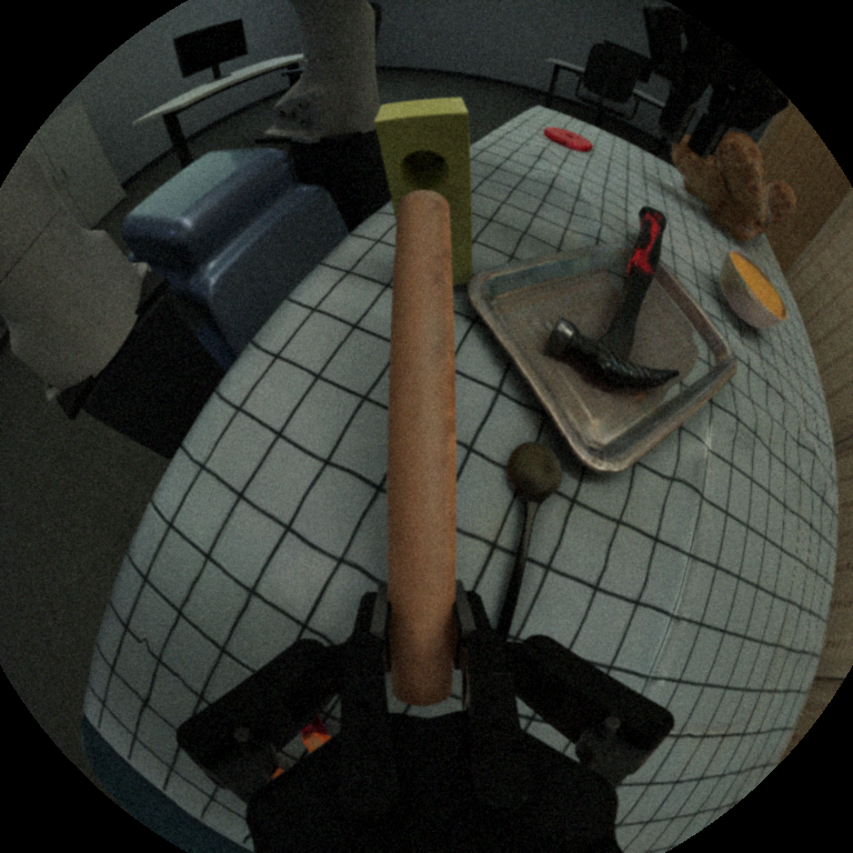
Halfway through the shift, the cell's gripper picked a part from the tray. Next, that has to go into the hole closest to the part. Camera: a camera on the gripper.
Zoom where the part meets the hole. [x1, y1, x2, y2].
[290, 50, 550, 310]
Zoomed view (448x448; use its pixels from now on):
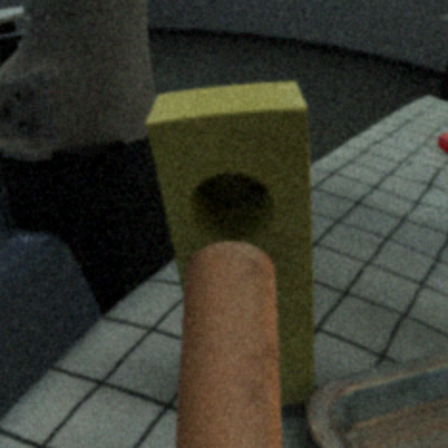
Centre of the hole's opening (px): (231, 209)
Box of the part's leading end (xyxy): [186, 239, 274, 298]
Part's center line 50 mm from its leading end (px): (229, 396)
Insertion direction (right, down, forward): [0.00, -0.93, 0.37]
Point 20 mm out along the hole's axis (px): (230, 234)
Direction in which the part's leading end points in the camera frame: [0.00, -0.99, 0.15]
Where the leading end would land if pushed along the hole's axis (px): (230, 230)
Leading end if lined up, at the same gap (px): (230, 246)
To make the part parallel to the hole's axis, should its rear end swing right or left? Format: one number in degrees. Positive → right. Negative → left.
0
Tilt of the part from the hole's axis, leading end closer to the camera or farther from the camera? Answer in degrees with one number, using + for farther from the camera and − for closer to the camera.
-13
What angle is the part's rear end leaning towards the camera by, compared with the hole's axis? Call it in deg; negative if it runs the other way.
-13
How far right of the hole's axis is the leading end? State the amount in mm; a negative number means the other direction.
-0.1
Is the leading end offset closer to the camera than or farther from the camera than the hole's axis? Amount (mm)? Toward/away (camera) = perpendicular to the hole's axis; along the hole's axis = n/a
Farther, 9.0 mm
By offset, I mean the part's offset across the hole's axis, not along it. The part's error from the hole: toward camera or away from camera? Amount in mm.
Away from camera, 9.0 mm.
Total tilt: 13°
